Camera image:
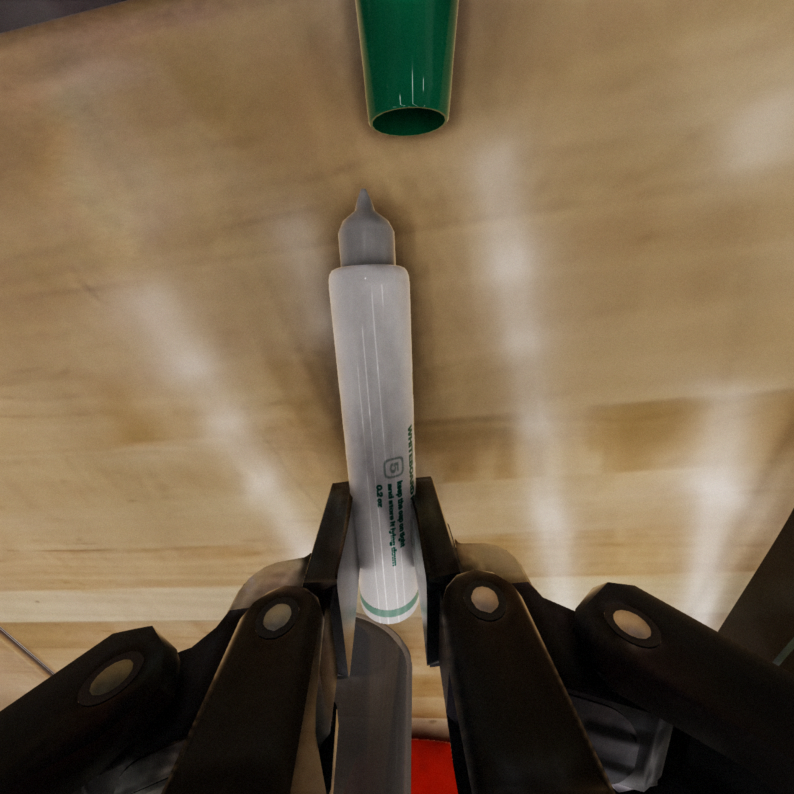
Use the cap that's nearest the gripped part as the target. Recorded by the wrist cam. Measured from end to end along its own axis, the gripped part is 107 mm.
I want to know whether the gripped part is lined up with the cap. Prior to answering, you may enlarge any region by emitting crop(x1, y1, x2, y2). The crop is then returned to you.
crop(210, 40, 580, 410)
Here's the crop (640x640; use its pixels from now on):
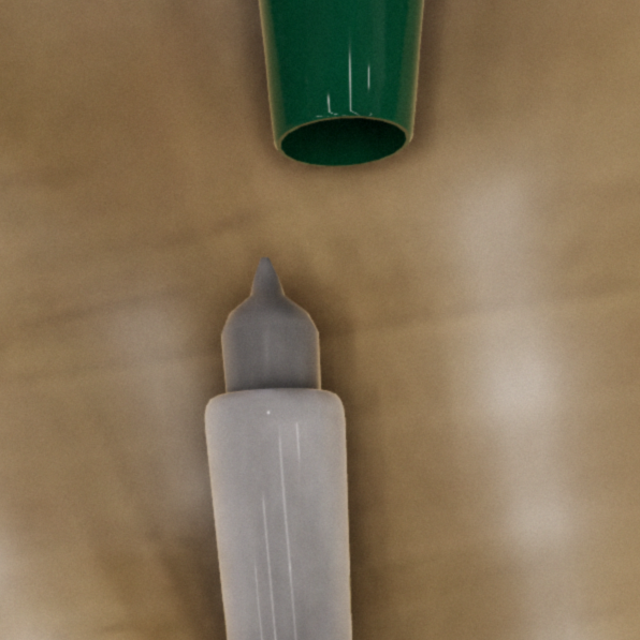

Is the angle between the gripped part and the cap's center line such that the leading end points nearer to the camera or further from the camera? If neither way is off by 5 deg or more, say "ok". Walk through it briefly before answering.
If it were straight, the gripped part would be seen about 81° from end-on
It's seen about 72° from end-on
Its back end leans 81 - 72 = 9° nearer to the camera, so its leading end points further from the camera
Answer: Further

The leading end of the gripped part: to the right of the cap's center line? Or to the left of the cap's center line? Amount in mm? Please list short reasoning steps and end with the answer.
Leading end at (264, 258), cap at (343, 144)
Gap along the axis ≈ 10.3 mm
Pushed straight in, it lands at (257, 145)
Its miss has a component of 86.2 px to the left
Scale that way ≈ 9.16 px/mm
Offset = 86.2 / 9.16 = 9.4 mm
Answer: Left, 9.4 mm

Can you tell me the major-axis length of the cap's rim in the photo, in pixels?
126 px

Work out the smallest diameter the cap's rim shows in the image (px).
47 px

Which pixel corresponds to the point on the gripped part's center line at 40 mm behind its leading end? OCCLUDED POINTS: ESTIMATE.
(286, 590)

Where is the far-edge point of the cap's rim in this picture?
(339, 165)

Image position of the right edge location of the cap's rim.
(405, 142)

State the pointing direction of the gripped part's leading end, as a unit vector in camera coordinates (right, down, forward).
[-0.04, -0.96, -0.28]

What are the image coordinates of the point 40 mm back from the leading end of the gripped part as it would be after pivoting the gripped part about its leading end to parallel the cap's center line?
(286, 577)
